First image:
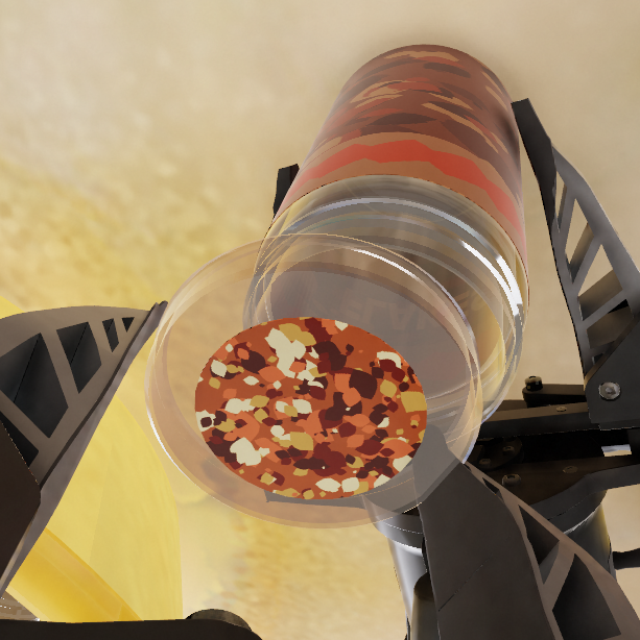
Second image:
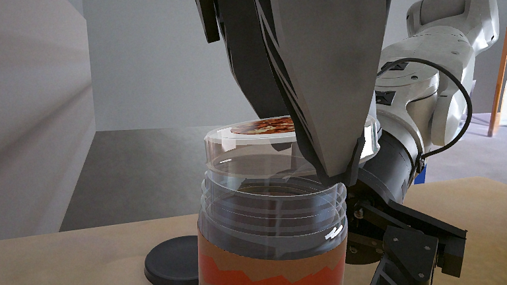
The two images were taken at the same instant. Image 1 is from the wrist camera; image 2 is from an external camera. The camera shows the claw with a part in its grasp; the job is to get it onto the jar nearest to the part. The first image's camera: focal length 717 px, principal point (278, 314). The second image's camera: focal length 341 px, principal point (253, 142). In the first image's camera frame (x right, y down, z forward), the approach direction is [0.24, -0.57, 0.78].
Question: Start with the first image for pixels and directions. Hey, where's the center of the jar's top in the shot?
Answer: (372, 357)
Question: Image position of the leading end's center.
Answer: (313, 377)
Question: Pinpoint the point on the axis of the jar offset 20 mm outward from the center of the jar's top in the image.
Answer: (358, 422)
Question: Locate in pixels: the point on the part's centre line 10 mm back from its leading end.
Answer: (309, 408)
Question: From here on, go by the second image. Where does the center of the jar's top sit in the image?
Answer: (273, 171)
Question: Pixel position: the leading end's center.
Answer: (290, 154)
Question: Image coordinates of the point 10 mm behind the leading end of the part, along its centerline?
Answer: (287, 128)
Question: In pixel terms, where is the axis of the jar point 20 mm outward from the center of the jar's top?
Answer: (275, 124)
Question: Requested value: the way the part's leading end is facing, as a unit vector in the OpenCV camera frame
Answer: [0.12, 0.98, 0.17]
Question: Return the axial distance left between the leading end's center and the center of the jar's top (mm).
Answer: 10 mm
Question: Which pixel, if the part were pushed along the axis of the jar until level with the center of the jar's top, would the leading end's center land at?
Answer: (289, 178)
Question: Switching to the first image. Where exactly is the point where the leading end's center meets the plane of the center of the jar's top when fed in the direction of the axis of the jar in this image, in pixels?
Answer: (322, 347)
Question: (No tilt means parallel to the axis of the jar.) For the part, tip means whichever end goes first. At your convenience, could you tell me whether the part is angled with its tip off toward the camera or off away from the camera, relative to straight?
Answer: Away
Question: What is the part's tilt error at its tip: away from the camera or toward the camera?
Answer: The tip is off by 6° away from the camera.
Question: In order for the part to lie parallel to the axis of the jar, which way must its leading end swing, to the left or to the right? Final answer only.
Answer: Right
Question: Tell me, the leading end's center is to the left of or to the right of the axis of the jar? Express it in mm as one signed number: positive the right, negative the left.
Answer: -11
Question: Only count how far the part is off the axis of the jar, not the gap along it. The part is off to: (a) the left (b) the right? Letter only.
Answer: a
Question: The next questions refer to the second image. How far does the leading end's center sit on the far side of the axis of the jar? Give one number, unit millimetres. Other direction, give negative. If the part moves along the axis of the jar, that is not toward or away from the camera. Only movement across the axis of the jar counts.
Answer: -9
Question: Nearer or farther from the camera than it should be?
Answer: nearer
